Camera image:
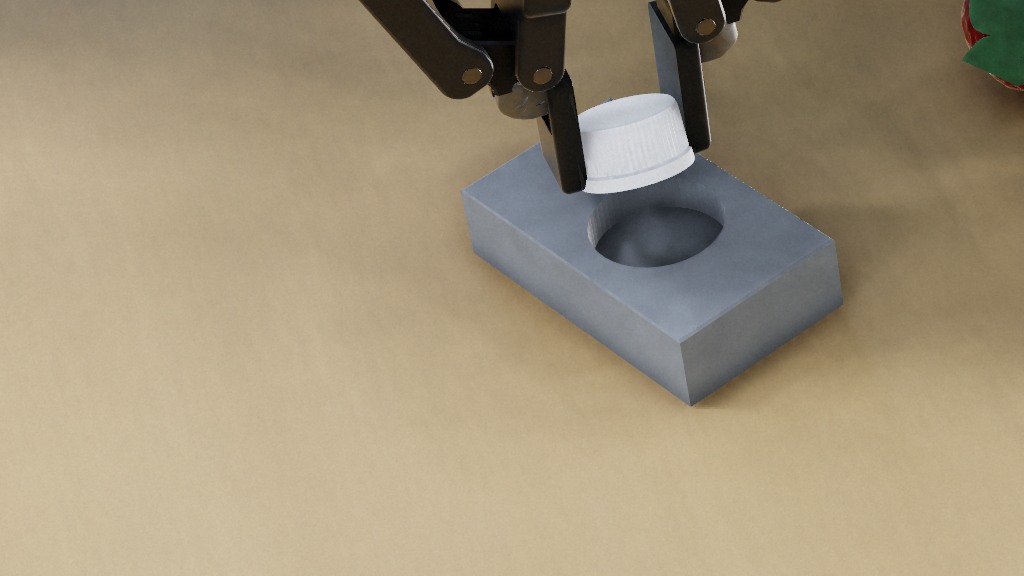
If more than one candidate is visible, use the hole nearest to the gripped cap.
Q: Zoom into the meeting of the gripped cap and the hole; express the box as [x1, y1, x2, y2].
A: [530, 80, 800, 350]
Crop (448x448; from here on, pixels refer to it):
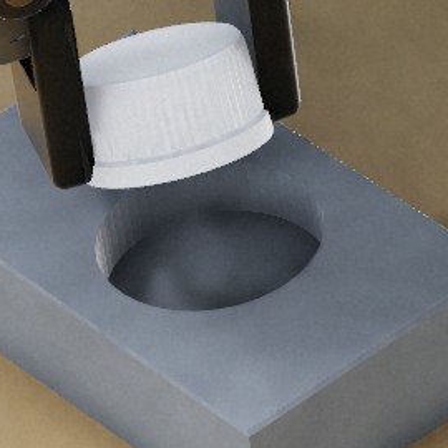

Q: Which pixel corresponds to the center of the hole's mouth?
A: (209, 235)

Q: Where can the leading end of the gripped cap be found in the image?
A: (177, 154)

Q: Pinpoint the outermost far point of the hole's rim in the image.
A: (197, 164)

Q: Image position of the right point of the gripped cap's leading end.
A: (273, 129)

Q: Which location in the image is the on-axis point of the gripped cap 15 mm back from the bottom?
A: (154, 64)

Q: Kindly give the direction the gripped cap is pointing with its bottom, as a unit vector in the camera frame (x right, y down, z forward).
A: [0.25, 0.93, 0.28]

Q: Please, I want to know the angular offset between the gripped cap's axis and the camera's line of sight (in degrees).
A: 75 degrees

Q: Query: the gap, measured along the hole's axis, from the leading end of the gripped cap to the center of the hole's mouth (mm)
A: 11.7 mm

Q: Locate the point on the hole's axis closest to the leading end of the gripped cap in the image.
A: (199, 178)

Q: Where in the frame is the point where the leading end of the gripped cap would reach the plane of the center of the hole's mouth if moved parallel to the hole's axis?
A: (187, 211)

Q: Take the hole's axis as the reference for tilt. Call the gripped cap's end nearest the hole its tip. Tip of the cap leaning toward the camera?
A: Yes

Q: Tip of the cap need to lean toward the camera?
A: No

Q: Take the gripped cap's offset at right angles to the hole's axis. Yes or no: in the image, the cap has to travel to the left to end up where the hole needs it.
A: No

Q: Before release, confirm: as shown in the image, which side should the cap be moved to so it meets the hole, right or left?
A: Right

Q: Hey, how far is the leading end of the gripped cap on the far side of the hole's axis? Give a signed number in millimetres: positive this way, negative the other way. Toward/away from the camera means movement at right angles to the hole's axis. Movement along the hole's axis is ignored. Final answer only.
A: 7.0

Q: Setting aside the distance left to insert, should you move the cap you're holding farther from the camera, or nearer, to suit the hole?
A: Nearer

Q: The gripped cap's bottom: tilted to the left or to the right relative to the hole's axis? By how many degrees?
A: Right, 5 degrees

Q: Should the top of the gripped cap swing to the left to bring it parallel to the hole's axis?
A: No
